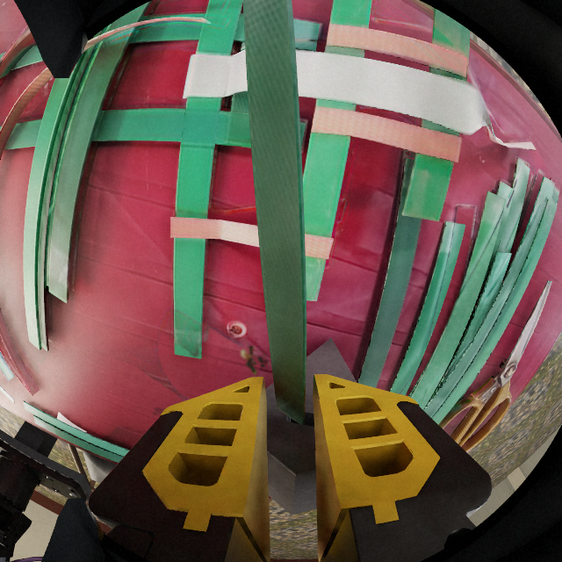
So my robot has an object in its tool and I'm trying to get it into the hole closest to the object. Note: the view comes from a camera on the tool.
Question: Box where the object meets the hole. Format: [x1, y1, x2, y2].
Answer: [210, 280, 420, 490]
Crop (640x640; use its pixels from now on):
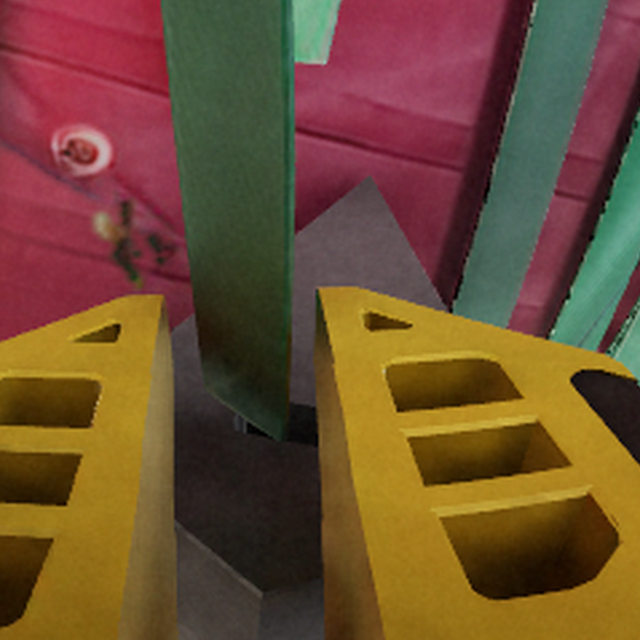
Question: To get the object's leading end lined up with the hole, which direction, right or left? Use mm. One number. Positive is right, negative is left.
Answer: 8
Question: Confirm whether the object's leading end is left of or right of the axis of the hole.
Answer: left
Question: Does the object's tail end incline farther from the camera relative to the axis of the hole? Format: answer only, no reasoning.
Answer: no
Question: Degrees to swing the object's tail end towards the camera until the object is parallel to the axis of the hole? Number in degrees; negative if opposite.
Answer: -5.2
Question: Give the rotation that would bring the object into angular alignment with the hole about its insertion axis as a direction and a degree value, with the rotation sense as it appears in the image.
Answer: anticlockwise 30.9 deg
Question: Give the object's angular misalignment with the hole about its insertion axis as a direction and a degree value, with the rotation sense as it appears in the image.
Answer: clockwise 30.9 deg
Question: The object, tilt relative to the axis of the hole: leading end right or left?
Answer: right
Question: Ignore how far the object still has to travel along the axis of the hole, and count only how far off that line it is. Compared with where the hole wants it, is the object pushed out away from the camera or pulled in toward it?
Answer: Pulled in
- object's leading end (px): (245, 414)
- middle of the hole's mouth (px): (309, 425)
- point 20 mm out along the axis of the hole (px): (321, 321)
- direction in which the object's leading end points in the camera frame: [0.07, 0.88, 0.47]
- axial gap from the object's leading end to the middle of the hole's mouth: 7 mm
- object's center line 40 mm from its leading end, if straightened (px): (254, 149)
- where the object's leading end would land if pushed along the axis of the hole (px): (243, 447)
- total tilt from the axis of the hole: 6.5°
